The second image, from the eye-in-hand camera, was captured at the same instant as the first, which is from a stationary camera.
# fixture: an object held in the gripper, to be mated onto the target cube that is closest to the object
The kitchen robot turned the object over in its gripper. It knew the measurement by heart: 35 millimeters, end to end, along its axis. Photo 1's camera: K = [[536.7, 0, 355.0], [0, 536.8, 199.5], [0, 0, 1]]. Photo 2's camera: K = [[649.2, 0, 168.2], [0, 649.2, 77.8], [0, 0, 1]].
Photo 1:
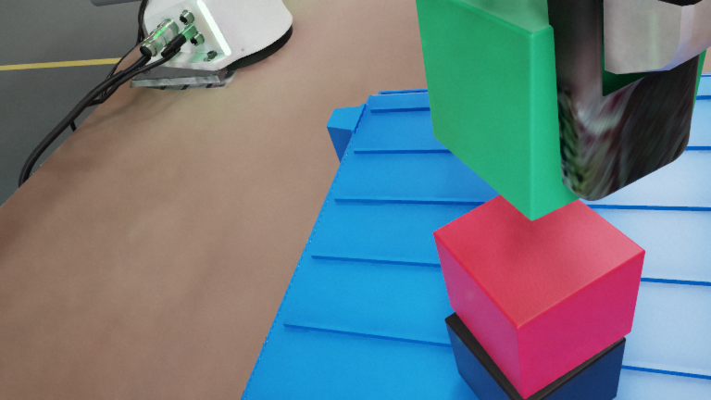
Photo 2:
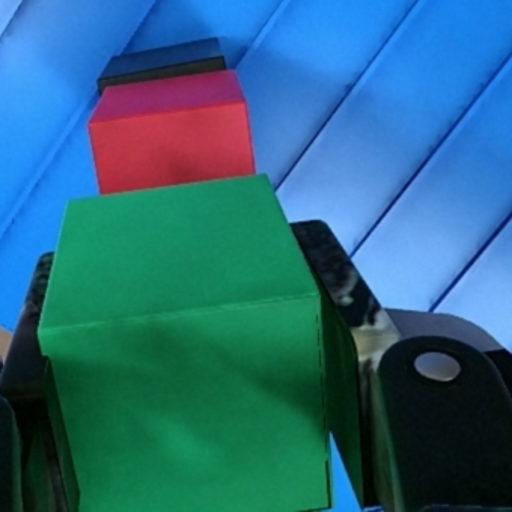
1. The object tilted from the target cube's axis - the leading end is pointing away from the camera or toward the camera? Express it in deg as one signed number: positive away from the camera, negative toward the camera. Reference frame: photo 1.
-5.8
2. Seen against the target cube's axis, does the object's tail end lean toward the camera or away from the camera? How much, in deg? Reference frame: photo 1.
5.8° away
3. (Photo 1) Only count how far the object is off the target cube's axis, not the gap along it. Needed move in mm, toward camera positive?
3.1 mm
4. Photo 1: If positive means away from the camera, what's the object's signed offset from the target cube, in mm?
+3.1 mm
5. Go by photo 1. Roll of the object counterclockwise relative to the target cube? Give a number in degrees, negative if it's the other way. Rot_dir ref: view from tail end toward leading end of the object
-1.3
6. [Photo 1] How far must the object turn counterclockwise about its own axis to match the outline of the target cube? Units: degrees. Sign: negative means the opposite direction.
1.3
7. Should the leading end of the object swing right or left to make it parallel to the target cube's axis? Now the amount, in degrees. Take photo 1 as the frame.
1.7° right
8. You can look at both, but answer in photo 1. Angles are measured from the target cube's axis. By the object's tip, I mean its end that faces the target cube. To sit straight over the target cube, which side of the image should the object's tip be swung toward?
Right
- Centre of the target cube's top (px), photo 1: (531, 240)
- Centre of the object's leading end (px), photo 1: (548, 142)
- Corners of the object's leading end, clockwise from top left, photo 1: (433, 137), (561, 83), (686, 148), (531, 223)
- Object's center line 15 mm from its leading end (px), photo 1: (550, 78)
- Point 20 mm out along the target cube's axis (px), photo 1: (528, 181)
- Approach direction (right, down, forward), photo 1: [0.25, 0.69, 0.68]
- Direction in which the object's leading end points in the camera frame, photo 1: [0.20, 0.76, 0.62]
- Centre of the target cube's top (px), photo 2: (177, 187)
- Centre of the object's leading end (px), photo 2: (178, 272)
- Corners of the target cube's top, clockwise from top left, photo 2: (85, 122), (247, 99), (266, 250), (112, 269)
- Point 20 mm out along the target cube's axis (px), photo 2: (176, 226)
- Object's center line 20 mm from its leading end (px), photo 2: (186, 347)
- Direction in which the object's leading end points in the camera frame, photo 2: [-0.05, -0.28, 0.96]
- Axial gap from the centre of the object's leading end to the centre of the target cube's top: 28.1 mm
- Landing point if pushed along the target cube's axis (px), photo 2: (180, 209)
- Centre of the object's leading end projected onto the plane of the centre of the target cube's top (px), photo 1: (549, 230)
